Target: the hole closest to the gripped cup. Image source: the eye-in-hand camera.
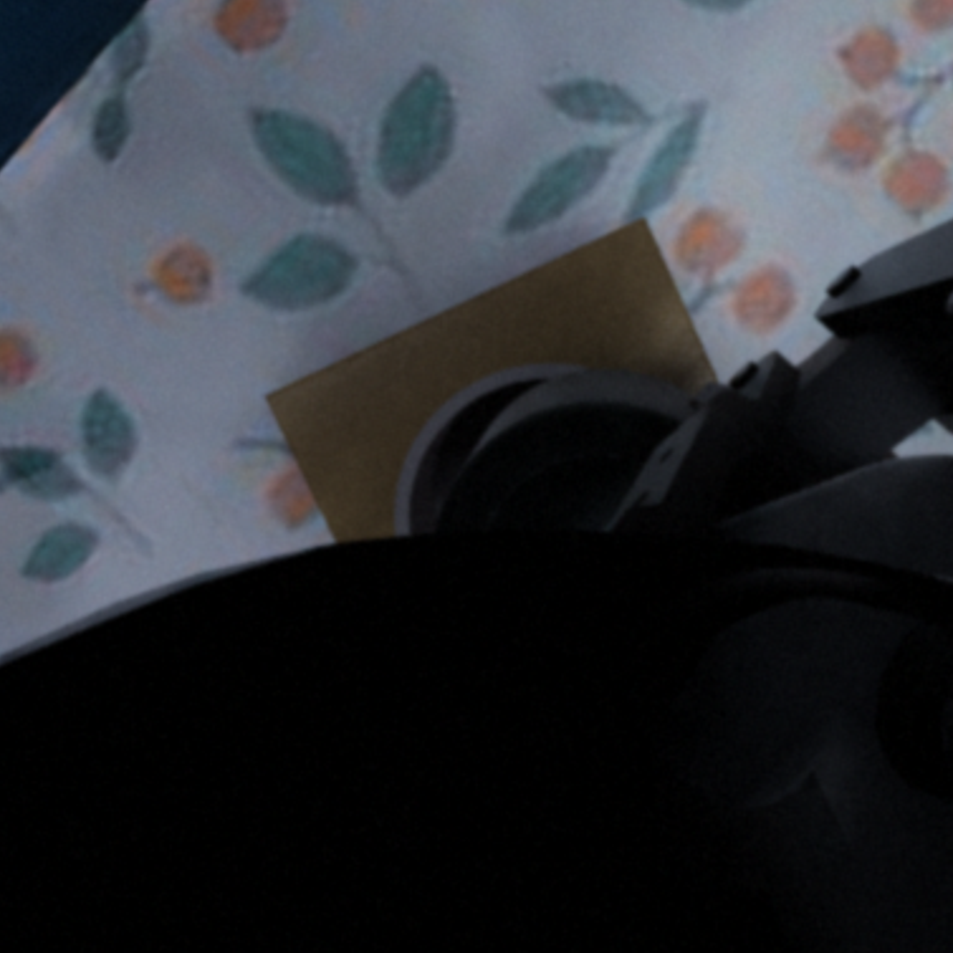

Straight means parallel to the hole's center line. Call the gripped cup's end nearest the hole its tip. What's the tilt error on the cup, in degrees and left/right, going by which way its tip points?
4.6° right
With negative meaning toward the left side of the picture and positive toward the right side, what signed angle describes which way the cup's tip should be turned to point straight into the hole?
-4.6°
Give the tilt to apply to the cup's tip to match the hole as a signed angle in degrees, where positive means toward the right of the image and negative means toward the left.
-4.6°
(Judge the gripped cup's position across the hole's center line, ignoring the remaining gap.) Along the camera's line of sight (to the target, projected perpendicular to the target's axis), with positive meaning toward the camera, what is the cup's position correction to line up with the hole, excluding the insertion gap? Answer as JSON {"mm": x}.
{"mm": -2.9}
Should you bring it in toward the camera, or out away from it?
Out away from it
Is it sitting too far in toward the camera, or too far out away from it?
Too far in toward the camera
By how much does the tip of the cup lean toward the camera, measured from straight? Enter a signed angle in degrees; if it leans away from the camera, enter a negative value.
-4.7°
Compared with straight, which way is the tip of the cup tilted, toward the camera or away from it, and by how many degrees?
Away from the camera, 4.7°
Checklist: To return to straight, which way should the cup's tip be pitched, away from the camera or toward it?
The tip should be pitched 4.7° toward the camera.
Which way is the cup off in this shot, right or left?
It's off to the right.
